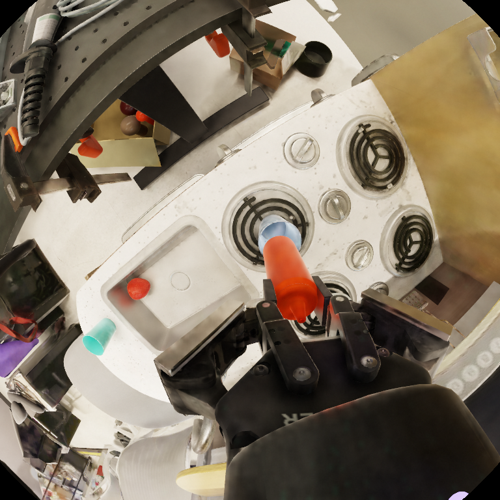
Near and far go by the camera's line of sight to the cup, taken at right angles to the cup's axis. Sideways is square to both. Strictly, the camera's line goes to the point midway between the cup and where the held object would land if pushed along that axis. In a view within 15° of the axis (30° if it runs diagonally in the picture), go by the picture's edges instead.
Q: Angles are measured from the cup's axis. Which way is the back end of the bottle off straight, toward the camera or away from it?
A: Away from the camera, by 4°.
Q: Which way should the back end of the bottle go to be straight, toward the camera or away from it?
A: Toward the camera, by 4°.
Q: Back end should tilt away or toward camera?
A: toward
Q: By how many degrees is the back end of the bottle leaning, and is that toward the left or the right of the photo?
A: 4°, toward the left.
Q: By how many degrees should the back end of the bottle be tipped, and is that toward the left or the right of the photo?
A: 4°, toward the right.
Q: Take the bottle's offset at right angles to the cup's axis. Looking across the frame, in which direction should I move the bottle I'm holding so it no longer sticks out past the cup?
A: To the right.
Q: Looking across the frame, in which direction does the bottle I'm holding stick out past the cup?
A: To the left.
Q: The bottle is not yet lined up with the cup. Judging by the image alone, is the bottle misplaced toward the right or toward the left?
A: Toward the left
